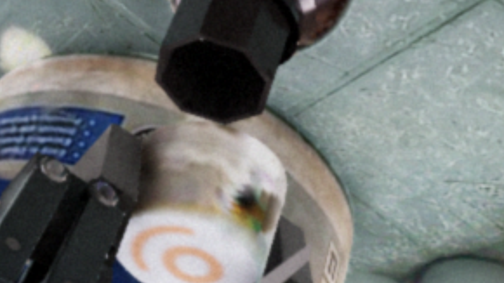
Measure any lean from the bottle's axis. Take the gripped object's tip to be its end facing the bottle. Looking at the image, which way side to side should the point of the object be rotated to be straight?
Right

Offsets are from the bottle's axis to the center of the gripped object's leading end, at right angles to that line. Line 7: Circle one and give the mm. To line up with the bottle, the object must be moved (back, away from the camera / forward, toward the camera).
Forward, toward the camera, 1.3 mm

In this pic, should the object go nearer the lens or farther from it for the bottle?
Nearer

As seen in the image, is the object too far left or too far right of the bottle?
Too far right

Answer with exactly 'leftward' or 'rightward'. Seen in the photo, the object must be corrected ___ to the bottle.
leftward
